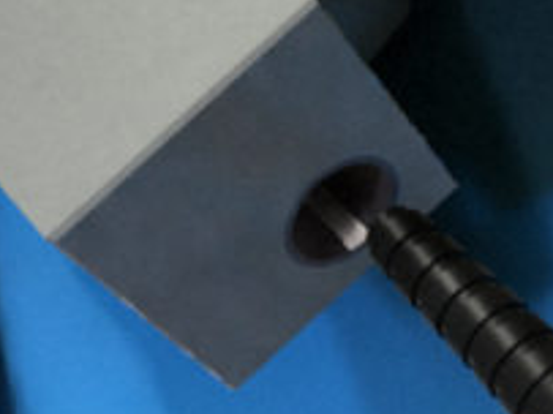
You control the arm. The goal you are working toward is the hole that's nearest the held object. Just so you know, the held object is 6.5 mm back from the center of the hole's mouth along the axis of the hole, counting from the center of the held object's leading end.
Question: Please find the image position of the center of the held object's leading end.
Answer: (386, 226)
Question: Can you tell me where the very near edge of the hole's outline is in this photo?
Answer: (315, 185)
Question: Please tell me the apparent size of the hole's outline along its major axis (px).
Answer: 119
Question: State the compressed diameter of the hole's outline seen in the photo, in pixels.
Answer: 73
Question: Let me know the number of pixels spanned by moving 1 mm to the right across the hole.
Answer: 10.5
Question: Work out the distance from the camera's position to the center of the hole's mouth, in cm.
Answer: 19.8 cm
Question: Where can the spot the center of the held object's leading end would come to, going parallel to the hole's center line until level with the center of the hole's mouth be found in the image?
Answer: (346, 185)
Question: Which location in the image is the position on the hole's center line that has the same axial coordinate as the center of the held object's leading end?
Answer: (382, 253)
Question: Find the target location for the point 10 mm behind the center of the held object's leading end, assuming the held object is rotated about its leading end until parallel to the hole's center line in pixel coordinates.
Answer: (450, 292)
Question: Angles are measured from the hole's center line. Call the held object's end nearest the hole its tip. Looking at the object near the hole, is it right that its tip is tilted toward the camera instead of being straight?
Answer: Yes
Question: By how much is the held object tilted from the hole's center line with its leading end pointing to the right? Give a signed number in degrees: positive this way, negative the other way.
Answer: -1
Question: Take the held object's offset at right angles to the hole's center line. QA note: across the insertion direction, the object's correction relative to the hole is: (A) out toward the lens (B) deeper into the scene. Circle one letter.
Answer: B
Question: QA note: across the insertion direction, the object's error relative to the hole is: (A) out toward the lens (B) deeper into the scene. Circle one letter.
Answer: A
